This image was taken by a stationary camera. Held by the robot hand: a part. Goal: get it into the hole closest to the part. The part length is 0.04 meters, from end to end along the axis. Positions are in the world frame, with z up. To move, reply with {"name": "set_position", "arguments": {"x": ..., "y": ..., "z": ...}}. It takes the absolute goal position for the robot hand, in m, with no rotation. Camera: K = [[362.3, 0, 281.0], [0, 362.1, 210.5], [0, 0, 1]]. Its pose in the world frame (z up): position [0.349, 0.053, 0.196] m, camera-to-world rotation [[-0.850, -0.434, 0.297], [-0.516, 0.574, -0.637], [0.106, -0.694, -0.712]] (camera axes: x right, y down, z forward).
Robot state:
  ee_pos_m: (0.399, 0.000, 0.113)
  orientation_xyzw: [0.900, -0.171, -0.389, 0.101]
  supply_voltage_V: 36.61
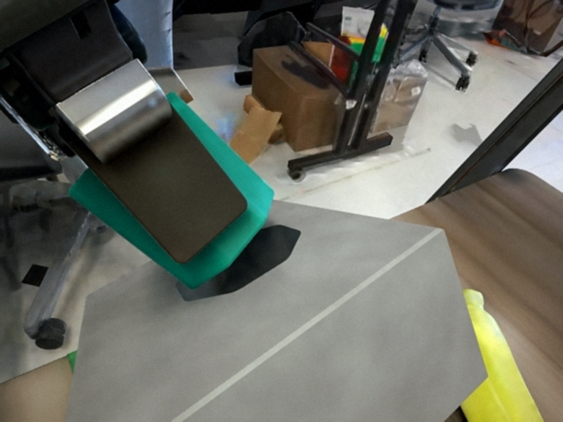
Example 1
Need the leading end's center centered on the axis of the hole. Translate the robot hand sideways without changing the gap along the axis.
{"name": "set_position", "arguments": {"x": 0.399, "y": 0.001, "z": 0.113}}
